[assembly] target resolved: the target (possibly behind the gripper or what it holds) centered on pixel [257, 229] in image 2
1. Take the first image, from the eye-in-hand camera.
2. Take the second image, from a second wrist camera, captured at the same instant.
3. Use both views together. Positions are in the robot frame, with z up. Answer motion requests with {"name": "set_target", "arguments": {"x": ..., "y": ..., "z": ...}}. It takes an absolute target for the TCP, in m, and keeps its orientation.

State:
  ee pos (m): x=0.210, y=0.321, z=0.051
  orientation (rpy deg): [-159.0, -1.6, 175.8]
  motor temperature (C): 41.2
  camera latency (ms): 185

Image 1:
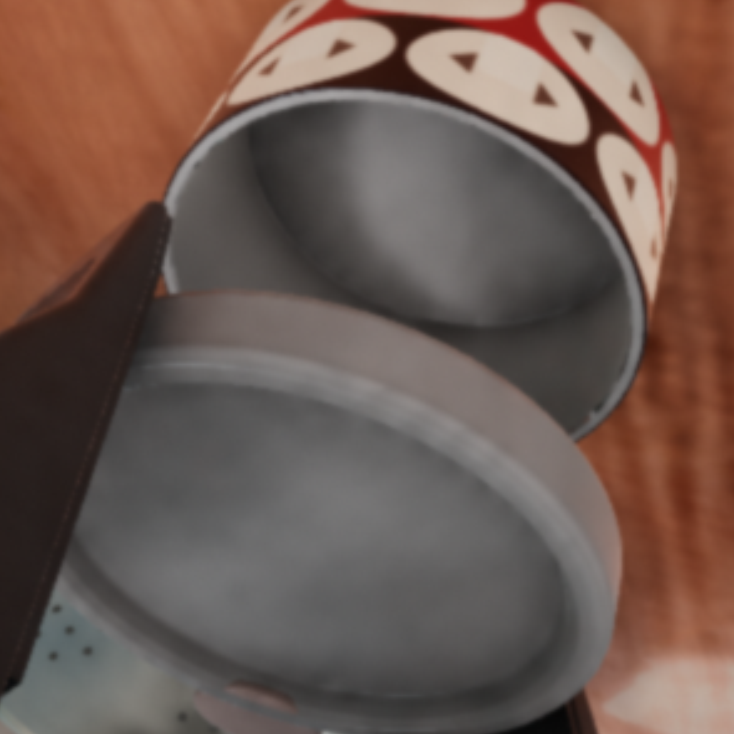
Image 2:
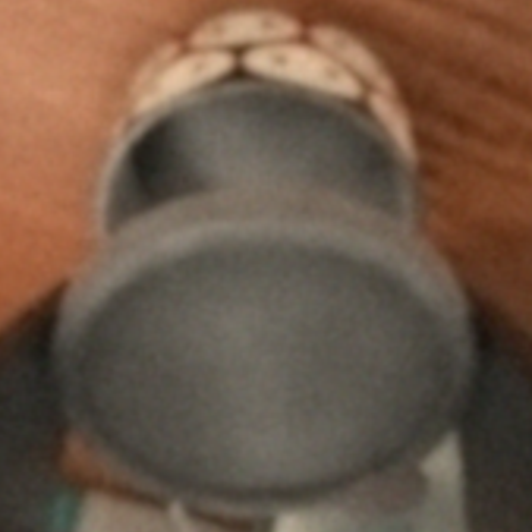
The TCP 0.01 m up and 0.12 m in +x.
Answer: {"name": "set_target", "arguments": {"x": 0.330, "y": 0.321, "z": 0.061}}
